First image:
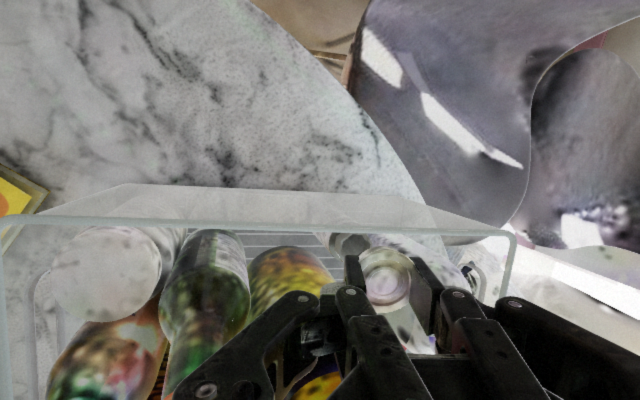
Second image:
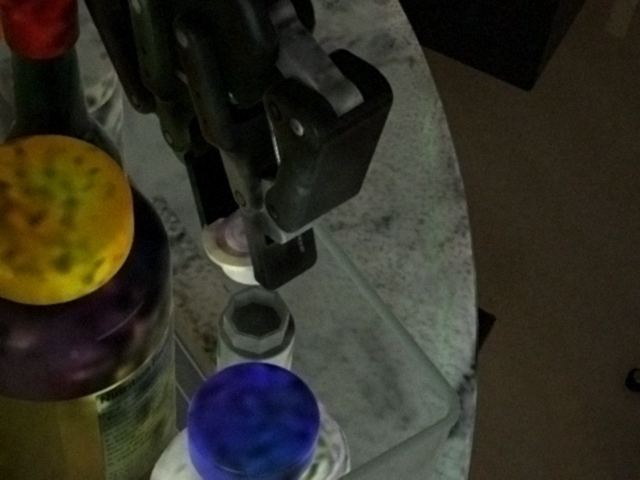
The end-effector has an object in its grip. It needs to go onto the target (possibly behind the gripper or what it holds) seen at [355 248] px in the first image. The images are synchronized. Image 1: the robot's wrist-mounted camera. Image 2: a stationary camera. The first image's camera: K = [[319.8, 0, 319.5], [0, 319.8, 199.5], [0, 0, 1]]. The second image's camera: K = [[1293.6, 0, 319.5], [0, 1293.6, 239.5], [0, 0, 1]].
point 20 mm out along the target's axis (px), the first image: [368, 260]
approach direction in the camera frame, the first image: [-0.27, -0.19, 0.94]
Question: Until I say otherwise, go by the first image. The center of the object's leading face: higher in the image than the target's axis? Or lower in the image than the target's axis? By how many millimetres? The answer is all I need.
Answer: higher, 0.9 mm
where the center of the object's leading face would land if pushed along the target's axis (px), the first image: [354, 247]
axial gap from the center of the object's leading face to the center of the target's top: 35.6 mm
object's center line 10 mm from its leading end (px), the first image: [383, 280]
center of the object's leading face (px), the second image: [261, 253]
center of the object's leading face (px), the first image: [379, 269]
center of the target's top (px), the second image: [256, 312]
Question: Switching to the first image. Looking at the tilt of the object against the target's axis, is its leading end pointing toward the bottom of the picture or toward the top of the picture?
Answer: up
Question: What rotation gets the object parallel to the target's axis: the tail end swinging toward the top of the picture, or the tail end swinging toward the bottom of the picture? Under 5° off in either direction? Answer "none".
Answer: up
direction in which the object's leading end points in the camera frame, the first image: [0.00, -0.32, 0.95]
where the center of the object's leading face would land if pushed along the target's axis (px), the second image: [257, 309]
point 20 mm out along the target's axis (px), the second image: [259, 281]
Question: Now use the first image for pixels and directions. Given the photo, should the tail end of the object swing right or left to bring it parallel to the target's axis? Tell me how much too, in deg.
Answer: right, 15°
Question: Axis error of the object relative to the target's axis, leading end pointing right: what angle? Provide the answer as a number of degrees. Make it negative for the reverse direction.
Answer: +15
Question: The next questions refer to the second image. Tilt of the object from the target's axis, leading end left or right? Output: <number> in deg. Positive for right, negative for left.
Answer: +16
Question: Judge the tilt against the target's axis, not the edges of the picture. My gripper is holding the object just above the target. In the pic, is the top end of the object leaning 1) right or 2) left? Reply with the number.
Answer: 2
